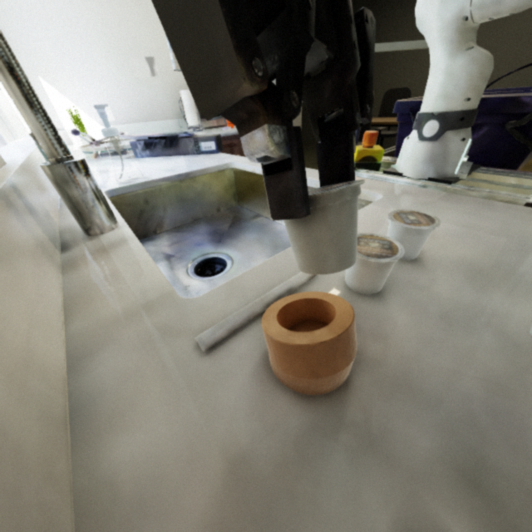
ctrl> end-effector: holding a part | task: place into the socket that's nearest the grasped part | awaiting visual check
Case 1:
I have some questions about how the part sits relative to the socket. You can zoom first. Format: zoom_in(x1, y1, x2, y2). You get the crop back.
zoom_in(200, 170, 420, 390)
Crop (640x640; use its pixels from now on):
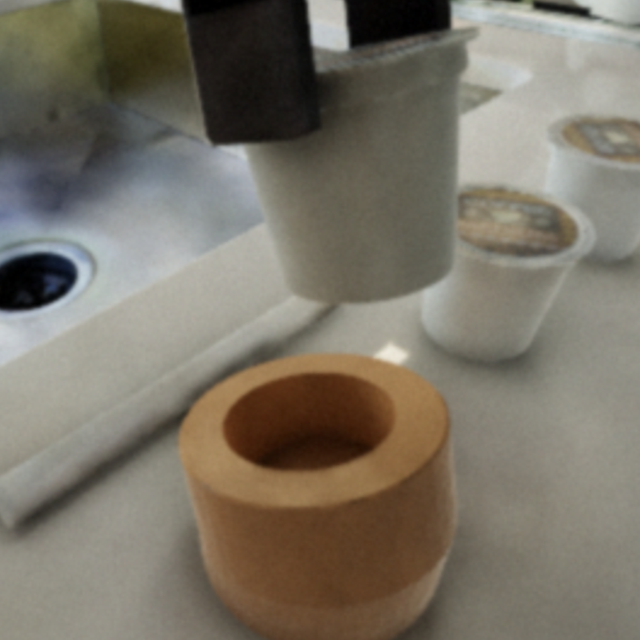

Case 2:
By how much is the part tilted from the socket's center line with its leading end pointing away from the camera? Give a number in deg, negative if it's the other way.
+1

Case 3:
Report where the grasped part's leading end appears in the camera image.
[365, 270]

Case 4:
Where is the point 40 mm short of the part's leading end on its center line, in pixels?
[340, 83]

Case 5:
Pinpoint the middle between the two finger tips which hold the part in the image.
[343, 123]

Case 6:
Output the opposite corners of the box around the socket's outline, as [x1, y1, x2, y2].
[222, 372, 396, 471]

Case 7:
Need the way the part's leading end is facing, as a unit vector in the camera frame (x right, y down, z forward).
[0.22, 0.92, 0.34]

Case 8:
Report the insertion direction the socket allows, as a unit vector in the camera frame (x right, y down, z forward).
[0.21, 0.92, 0.32]

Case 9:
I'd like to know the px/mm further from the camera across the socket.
2.3

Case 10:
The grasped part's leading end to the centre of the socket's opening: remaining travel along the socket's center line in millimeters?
34.4 mm

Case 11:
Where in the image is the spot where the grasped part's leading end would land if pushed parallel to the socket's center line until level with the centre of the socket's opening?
[382, 404]

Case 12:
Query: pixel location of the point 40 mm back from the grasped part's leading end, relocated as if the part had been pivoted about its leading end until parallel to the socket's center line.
[341, 82]

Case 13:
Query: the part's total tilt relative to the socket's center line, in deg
1°
